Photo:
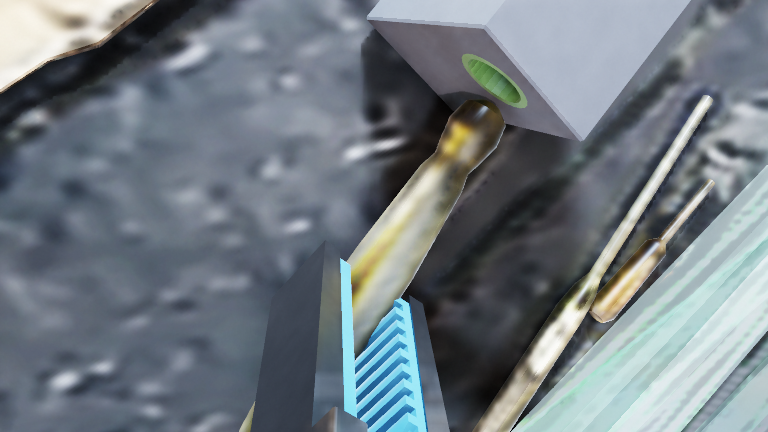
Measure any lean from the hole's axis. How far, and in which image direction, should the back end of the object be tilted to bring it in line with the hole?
3° to the left
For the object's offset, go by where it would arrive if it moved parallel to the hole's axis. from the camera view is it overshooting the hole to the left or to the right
to the right
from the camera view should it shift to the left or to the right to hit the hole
to the left
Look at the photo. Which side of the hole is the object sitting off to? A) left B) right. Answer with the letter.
B
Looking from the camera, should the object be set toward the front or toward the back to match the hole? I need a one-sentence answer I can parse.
It should be set toward the front.
